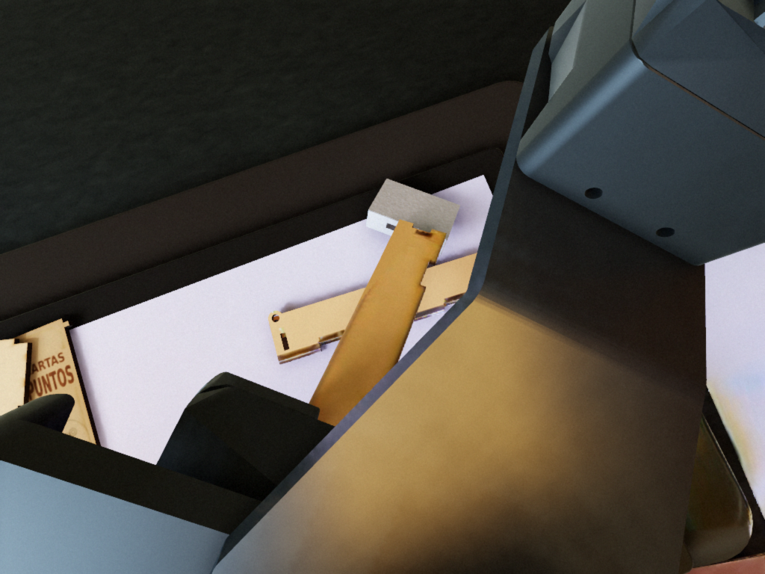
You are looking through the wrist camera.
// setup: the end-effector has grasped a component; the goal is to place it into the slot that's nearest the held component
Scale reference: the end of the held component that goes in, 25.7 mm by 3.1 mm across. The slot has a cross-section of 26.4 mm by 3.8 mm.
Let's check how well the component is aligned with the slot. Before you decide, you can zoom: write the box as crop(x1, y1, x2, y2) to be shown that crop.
crop(320, 170, 540, 390)
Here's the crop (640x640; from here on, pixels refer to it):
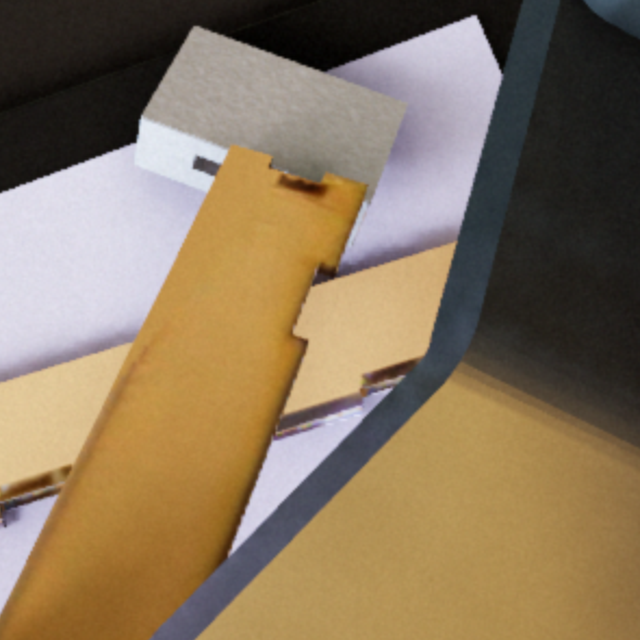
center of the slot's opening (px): (258, 185)
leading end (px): (298, 169)
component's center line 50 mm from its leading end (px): (202, 388)
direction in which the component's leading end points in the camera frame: [0.35, -0.76, 0.54]
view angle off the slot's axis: 46°
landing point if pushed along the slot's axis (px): (302, 160)
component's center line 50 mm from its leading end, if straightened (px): (204, 382)
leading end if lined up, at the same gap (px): (253, 195)
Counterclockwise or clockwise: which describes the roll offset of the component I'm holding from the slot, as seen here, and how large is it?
Counterclockwise, 6°.
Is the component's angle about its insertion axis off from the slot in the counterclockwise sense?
Yes.
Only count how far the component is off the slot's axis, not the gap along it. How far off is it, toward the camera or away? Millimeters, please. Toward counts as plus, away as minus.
+10.8 mm
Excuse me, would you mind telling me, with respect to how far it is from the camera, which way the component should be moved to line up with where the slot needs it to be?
Farther from the camera
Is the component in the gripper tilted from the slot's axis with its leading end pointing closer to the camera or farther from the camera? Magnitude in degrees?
closer, 2°
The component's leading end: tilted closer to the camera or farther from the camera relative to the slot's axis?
closer
